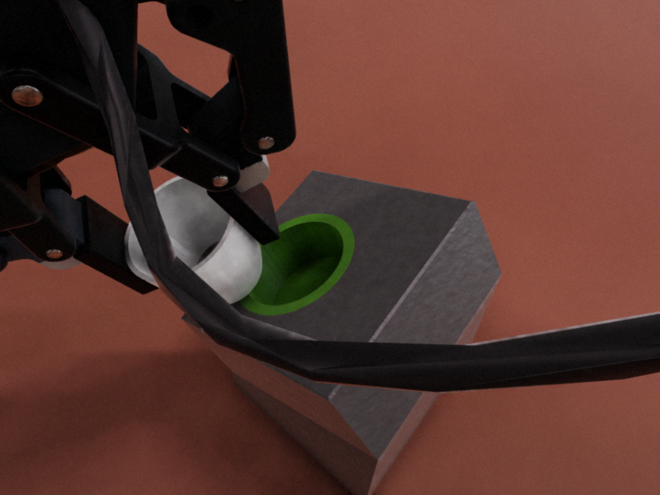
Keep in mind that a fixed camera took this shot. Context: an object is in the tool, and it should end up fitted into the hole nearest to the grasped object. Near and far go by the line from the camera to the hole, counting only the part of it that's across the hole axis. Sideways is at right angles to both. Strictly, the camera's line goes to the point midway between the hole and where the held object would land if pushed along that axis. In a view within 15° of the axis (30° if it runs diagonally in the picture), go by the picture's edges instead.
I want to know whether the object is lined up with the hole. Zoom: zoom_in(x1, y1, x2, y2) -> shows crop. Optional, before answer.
zoom_in(50, 130, 390, 470)
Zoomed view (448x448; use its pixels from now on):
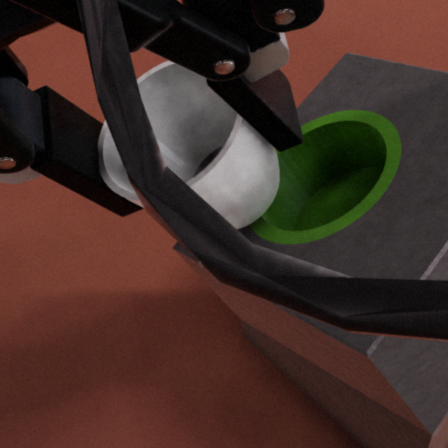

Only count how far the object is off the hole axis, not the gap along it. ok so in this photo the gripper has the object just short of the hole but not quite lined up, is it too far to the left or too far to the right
too far to the left

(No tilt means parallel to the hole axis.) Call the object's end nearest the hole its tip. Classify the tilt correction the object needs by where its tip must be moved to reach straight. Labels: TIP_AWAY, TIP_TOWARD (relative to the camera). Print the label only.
TIP_TOWARD

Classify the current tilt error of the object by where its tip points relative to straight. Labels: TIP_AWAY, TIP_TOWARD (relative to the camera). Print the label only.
TIP_AWAY
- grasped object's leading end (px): x=238, y=188
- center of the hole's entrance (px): x=320, y=173
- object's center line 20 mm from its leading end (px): x=202, y=154
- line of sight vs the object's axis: 41°
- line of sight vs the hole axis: 52°
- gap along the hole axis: 7.5 mm
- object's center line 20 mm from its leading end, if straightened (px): x=200, y=141
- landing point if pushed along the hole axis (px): x=251, y=204
